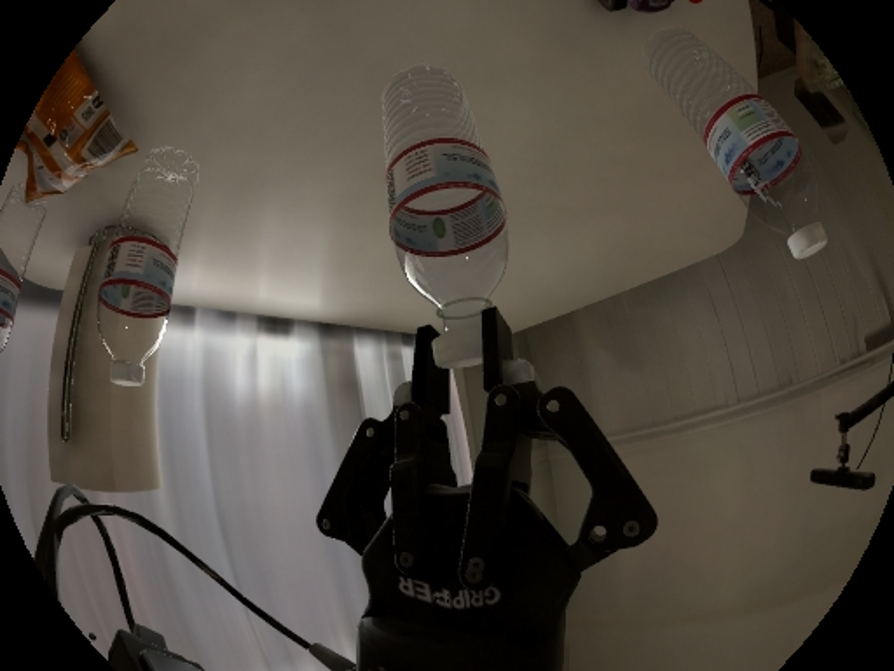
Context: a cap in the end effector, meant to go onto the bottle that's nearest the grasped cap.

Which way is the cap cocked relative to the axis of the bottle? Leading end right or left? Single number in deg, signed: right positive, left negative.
0
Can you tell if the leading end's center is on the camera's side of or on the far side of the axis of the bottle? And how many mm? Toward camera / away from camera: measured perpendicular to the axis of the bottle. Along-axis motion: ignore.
Hard to tell from this view: probably between 10.0 mm to the camera's side and 3.0 mm to the far side. I'd look again from closer, or from another side.
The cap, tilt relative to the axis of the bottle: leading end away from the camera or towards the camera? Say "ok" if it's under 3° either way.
ok
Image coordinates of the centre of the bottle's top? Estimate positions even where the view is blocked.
(468, 329)
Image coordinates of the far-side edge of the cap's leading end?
(463, 344)
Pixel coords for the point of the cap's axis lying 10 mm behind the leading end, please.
(465, 359)
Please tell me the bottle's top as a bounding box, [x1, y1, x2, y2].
[445, 321, 491, 336]
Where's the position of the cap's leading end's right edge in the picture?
(492, 332)
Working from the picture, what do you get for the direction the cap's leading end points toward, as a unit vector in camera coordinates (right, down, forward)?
[-0.15, -0.96, 0.25]
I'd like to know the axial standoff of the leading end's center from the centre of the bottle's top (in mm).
4.6 mm
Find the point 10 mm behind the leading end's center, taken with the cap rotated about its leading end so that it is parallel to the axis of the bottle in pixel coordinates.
(465, 359)
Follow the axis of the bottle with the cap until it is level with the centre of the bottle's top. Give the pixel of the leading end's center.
(460, 328)
